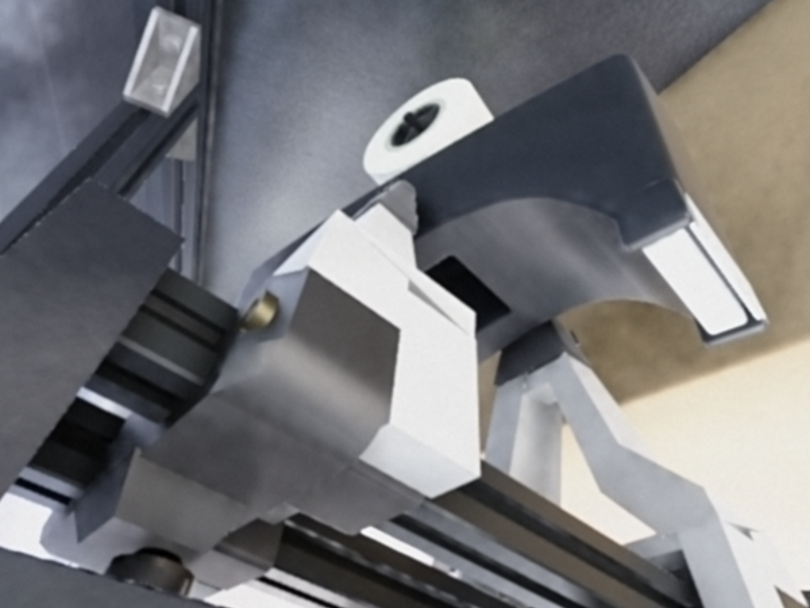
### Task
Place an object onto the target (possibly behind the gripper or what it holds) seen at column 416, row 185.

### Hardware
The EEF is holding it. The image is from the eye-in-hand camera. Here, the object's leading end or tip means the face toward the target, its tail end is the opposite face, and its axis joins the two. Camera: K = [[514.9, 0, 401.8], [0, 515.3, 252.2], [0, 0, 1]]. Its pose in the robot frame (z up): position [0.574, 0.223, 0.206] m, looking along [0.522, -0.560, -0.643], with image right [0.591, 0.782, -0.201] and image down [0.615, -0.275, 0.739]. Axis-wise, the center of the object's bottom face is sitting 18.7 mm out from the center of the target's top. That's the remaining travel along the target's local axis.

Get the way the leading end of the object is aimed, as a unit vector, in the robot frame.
[0.05, -0.12, -0.99]
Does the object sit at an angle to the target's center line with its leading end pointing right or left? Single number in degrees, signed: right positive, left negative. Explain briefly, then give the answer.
Leading end at (432, 231)
10 mm back along its center line: (429, 251)
If it were straight, that would be at (427, 253)
The difference has a component of 1.4 px right
At about 3.11 px/mm, that's 1.4 / 3.11 = 0.5 mm
Its tail end leans asin(0.5 / 10) = 3° that way, so its leading end points left
So: -3
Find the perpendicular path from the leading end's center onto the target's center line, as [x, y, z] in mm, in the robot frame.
[-7.3, -5.6, 0.0]
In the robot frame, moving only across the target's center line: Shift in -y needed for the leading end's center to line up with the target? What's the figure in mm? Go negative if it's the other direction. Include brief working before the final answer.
Move right ≈ -9.1 mm, along [0.71, 0.70, 0.00]
Move away from the camera ≈ -1.1 mm, along [0.70, -0.71, 0.00]
y: -9.1 × 0.7 + -1.1 × -0.71 = -5.6 mm
So: 5.6
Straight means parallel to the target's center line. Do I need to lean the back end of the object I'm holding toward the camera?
No.
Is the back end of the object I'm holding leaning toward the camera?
Yes.
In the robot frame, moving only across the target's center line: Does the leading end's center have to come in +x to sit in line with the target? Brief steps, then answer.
Move right ≈ -9.1 mm, along [0.71, 0.70, 0.00]
Move away from the camera ≈ -1.1 mm, along [0.70, -0.71, 0.00]
x: -9.1 × 0.71 + -1.1 × 0.7 = -7.2 mm
So: No
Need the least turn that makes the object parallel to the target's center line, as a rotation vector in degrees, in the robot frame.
[7, 3, 0]
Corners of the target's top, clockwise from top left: (385, 174), (416, 159), (448, 196), (416, 209)
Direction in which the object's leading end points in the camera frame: [0.14, -0.67, 0.73]
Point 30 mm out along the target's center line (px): (399, 247)
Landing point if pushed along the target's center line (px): (441, 194)
